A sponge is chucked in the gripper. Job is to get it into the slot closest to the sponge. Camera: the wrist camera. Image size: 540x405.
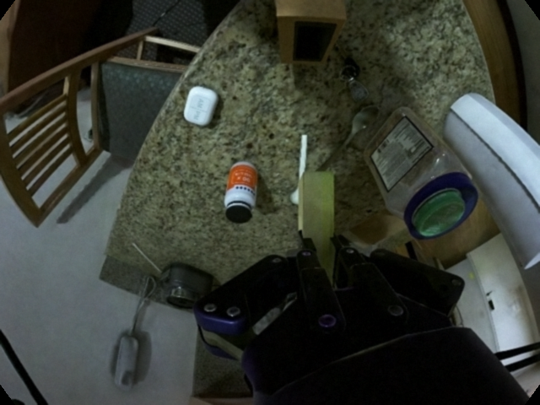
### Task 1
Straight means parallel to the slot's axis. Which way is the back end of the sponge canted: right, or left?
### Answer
It's canted right.

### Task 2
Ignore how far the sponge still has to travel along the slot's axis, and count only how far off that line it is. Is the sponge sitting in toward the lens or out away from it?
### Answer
in

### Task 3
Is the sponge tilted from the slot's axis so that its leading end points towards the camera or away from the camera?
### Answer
Away
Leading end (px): (313, 176)
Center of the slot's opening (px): (311, 44)
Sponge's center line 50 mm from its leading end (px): (313, 236)
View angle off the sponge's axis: 83°
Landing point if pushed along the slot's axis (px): (310, 40)
